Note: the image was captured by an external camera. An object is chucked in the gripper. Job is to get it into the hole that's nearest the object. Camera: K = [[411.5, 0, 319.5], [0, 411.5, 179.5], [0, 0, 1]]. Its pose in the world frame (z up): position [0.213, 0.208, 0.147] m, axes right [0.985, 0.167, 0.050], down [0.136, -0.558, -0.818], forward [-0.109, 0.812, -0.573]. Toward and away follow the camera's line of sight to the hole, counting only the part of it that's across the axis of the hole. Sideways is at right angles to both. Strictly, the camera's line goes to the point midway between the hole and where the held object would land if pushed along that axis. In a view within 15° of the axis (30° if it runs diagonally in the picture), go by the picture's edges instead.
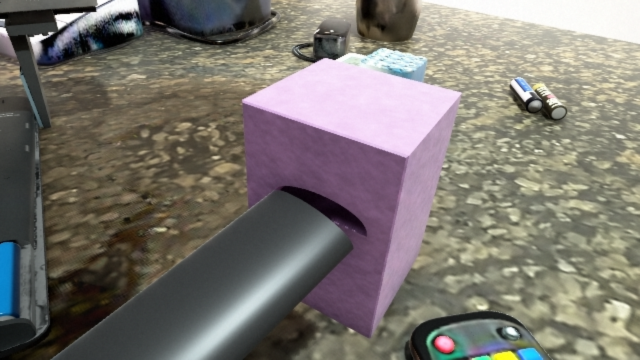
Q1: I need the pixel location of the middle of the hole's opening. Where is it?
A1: [317, 204]

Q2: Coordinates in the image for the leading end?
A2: [309, 212]

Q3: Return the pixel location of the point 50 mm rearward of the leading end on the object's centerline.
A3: [187, 314]

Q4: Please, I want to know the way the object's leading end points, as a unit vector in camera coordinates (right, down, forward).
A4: [0.67, -0.53, 0.52]

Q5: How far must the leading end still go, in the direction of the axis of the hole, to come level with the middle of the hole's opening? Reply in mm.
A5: 5.6 mm

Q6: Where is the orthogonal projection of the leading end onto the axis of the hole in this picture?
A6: [309, 213]

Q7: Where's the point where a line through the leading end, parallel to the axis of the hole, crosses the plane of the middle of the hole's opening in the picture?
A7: [318, 203]

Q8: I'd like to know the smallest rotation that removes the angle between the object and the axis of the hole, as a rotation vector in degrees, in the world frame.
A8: [-9, 4, 11]

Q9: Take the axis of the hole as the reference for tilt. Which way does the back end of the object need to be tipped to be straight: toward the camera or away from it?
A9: The back end needs to be tipped toward the camera.

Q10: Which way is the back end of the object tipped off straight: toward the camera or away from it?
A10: The back end is tipped away from the camera.

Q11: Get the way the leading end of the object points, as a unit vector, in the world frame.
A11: [0.53, 0.83, 0.17]

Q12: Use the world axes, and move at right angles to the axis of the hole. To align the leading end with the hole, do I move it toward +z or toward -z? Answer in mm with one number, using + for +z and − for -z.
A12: -0.5
